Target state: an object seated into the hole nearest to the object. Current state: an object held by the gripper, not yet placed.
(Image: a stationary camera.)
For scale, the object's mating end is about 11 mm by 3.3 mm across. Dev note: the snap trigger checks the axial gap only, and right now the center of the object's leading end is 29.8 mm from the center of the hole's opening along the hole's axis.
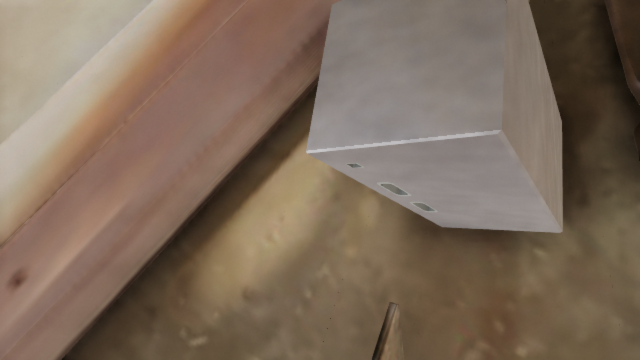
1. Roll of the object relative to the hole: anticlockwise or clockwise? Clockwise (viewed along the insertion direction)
anticlockwise
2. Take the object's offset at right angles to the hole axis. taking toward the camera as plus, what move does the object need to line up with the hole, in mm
-3 mm
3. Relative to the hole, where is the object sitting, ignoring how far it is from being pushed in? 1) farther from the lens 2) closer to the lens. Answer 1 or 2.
2
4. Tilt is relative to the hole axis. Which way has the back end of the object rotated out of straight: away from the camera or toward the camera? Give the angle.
Away from the camera, 3.7°
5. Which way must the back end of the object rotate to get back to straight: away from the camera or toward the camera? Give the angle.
Toward the camera, 3.7°
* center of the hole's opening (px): [394, 189]
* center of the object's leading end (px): [394, 303]
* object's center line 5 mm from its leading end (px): [391, 324]
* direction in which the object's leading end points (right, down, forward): [0.16, -0.97, 0.18]
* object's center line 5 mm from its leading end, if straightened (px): [392, 324]
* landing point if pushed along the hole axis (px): [406, 188]
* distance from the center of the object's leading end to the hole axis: 4 mm
